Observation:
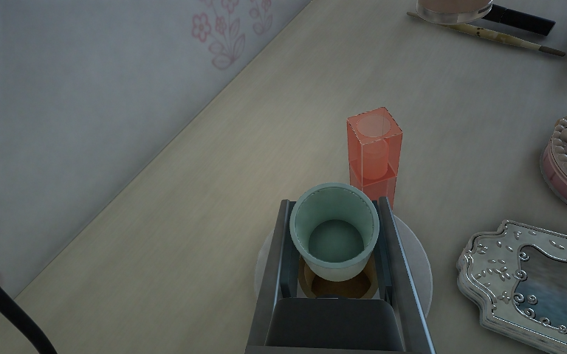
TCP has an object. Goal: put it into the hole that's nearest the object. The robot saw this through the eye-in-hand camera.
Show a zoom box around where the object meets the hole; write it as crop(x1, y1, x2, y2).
crop(250, 110, 470, 330)
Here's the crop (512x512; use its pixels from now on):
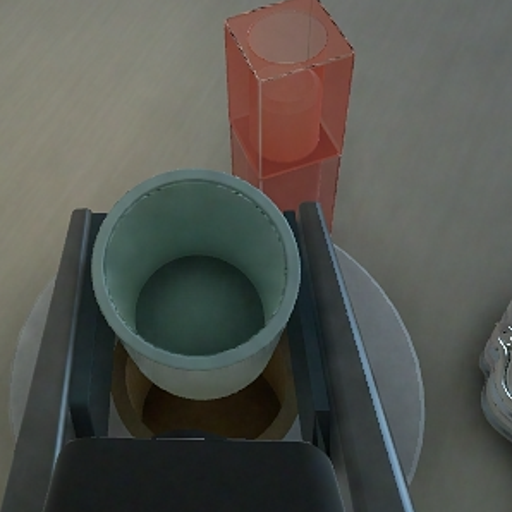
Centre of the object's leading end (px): (199, 321)
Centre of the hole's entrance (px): (204, 372)
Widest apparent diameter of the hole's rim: 162 px
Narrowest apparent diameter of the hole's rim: 152 px
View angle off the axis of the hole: 23°
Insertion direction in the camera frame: [0.18, 0.61, 0.77]
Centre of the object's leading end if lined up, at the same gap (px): (203, 364)
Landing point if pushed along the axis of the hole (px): (200, 329)
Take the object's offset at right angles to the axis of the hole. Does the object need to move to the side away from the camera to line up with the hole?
No
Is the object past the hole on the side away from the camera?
Yes
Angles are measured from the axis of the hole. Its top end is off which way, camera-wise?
Toward the camera.
